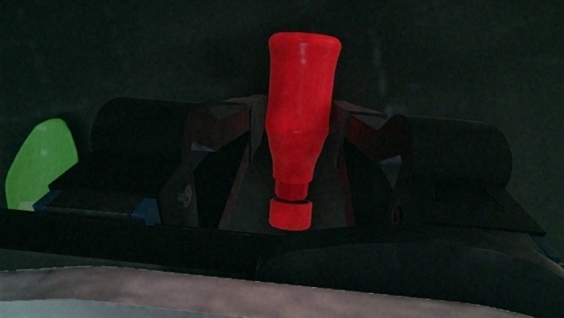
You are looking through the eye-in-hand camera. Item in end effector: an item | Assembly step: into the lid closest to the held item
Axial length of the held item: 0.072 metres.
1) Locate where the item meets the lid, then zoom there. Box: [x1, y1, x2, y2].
[210, 80, 370, 240]
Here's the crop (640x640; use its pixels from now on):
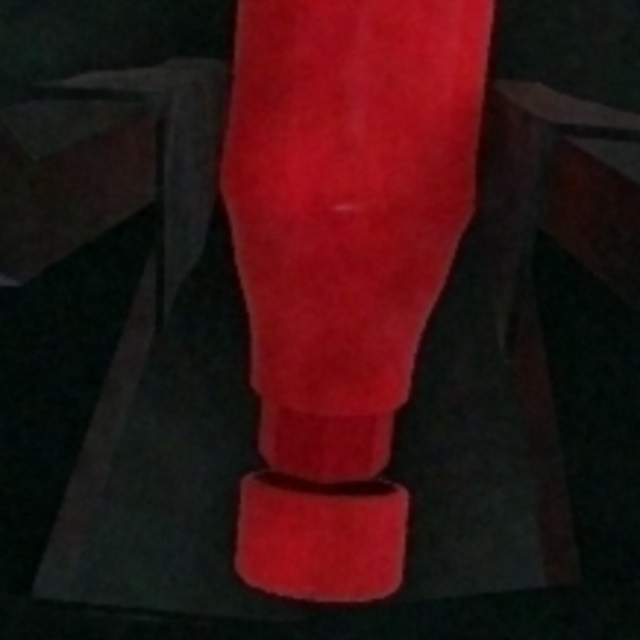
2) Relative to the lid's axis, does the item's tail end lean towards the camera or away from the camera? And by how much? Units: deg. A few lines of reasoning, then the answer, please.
If it were straight, the item would be seen about 82° from end-on
It's seen about 67° from end-on
Its tail end leans 82 - 67 = 15° towards the camera, so its leading end points away from the camera
Final answer: towards, 15°
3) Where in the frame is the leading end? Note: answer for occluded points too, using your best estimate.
(323, 456)
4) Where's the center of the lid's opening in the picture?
(325, 482)
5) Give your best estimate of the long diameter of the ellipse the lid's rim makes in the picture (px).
141 px
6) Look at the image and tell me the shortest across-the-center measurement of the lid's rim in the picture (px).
23 px
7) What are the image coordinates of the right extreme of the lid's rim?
(397, 488)
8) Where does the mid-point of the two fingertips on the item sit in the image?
(351, 127)
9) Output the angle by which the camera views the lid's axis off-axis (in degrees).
81°
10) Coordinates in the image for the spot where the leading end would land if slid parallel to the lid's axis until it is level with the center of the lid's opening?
(321, 482)
